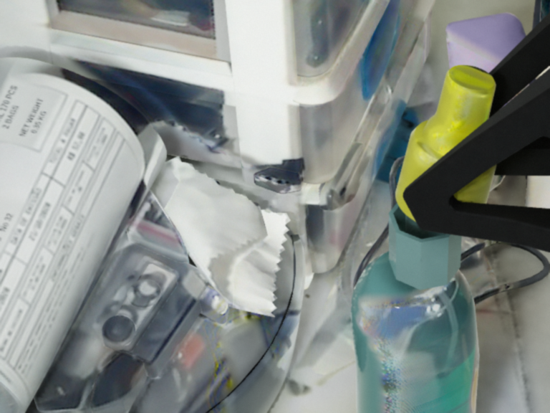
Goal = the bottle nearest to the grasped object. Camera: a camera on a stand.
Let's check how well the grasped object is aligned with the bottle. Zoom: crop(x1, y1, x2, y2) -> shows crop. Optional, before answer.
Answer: crop(300, 30, 550, 280)
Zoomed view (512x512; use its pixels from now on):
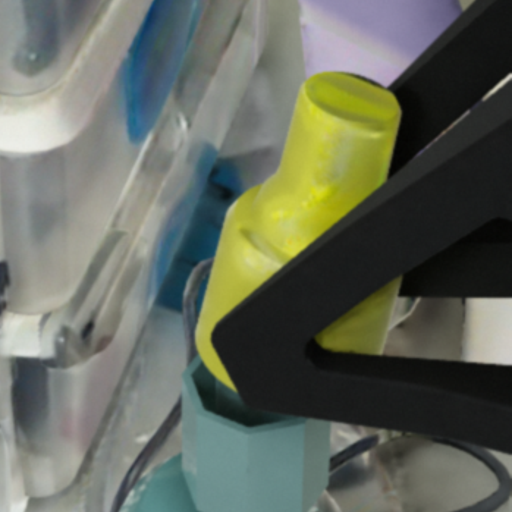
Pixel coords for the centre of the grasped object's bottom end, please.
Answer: (284, 358)
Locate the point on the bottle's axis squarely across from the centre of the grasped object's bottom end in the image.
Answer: (256, 365)
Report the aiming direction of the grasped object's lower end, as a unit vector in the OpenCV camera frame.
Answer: [-0.15, 0.79, 0.59]
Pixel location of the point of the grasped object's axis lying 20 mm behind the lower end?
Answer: (311, 255)
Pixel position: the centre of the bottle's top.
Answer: (256, 380)
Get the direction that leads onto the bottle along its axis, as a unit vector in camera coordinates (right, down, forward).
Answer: [0.06, 0.72, 0.70]
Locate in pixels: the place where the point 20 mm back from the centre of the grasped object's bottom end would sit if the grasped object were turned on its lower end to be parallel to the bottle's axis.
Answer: (286, 264)
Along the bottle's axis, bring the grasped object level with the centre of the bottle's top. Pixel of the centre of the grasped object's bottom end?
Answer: (284, 373)
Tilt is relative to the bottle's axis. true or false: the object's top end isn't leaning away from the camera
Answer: false
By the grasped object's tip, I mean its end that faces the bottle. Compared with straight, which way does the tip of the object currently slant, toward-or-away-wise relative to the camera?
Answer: Toward the camera
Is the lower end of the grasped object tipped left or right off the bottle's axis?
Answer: left
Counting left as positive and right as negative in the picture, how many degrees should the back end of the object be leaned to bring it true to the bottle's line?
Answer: 11°
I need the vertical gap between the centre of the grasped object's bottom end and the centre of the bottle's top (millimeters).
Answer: 3.4
